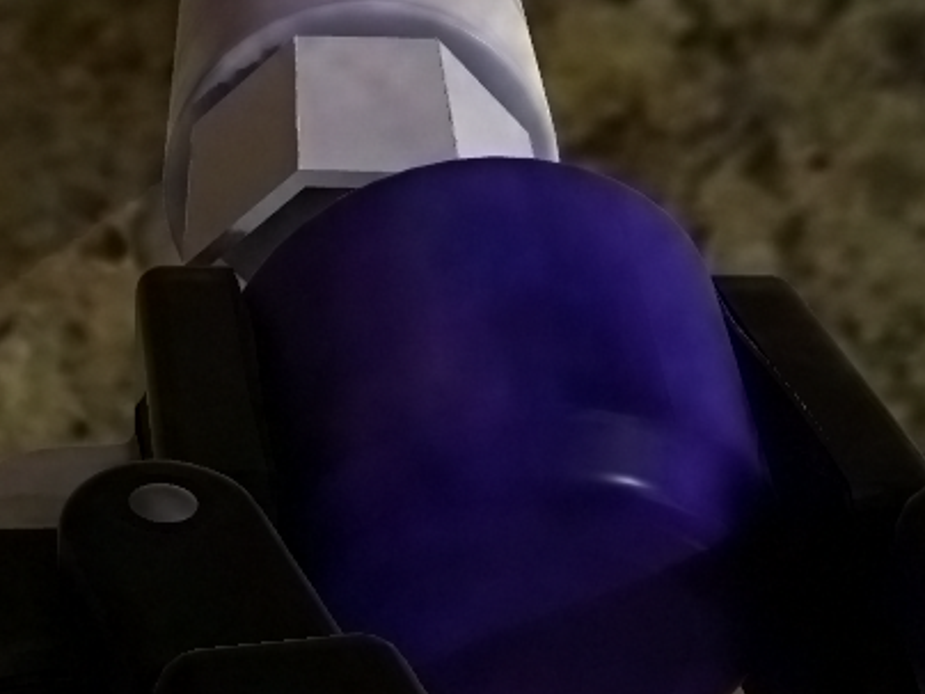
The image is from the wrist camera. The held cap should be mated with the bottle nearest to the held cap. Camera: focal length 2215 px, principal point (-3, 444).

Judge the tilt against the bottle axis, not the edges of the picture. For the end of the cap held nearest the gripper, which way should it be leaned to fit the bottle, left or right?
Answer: left
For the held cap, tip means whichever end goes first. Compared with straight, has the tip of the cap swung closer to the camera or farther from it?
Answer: closer
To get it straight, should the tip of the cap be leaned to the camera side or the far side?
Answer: Lean it 14° to the far side.
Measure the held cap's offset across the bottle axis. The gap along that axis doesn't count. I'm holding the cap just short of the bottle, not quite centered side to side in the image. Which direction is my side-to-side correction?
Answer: Leftward.
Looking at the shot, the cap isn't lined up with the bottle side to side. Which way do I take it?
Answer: Left
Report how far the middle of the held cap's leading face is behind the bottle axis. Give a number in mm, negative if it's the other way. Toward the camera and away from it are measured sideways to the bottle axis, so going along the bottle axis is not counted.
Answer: -3
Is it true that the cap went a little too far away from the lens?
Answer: No
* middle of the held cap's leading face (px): (462, 338)
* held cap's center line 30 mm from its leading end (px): (526, 646)
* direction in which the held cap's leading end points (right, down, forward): [0.01, -0.71, 0.71]
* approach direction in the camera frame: [0.10, -0.53, 0.84]
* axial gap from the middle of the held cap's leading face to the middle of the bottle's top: 7 mm
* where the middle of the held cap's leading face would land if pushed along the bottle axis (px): (456, 296)
